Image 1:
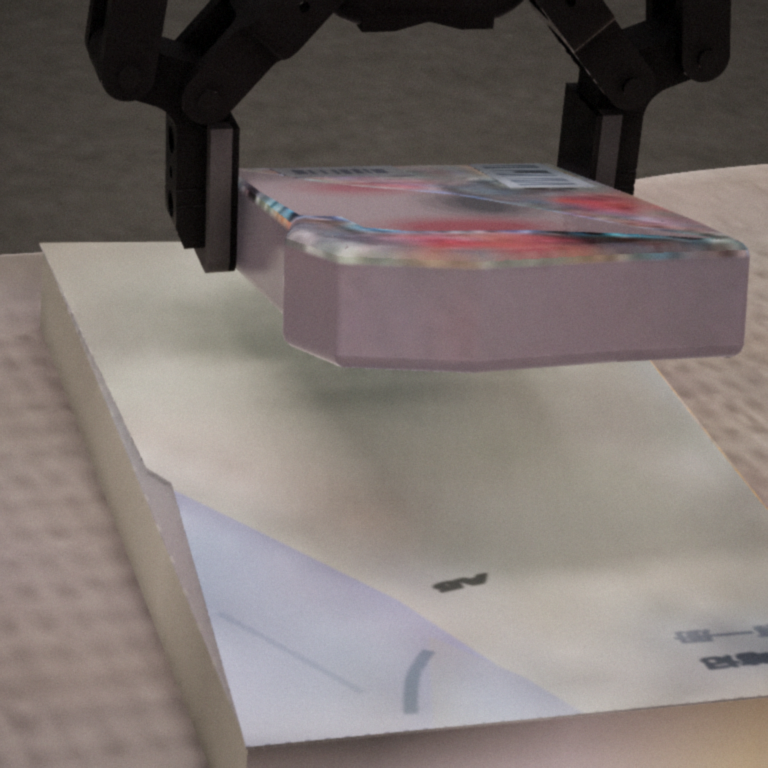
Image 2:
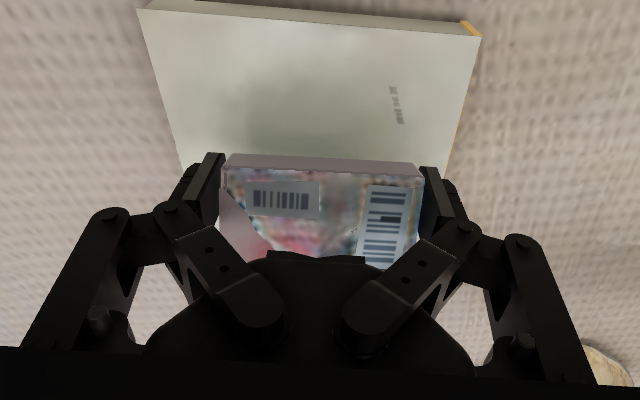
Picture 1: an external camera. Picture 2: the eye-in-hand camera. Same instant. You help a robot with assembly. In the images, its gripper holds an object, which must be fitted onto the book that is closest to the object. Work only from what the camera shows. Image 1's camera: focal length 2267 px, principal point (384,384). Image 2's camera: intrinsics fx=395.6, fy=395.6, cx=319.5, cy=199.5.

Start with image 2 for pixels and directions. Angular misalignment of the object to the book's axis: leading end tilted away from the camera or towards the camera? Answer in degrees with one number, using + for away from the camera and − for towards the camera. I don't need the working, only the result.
17

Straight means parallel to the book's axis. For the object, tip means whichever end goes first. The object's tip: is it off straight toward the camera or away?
Away, by 17°.

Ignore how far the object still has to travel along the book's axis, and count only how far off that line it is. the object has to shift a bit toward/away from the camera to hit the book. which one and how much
toward, 9 mm

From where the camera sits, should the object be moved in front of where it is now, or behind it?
in front

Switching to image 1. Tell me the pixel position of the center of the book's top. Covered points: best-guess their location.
(421,434)

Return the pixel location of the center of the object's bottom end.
(454,311)

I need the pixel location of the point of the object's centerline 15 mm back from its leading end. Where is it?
(456,243)

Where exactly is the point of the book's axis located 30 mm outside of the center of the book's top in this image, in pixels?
(437,320)

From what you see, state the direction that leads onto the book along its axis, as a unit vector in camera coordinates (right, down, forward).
[-0.11, 0.87, 0.49]

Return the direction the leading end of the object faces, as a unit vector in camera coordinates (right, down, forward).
[-0.02, 0.97, 0.23]

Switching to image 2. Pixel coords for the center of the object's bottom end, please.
(309,271)

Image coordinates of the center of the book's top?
(311,210)

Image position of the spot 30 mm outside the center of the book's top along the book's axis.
(310,248)

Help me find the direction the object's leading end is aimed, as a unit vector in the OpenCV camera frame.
[-0.01, -0.38, 0.92]

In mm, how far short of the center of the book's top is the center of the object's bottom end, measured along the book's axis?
37 mm

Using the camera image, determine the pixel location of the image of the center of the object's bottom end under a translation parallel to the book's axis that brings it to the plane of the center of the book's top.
(311,222)

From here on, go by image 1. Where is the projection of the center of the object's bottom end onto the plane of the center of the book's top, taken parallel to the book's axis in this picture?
(433,455)
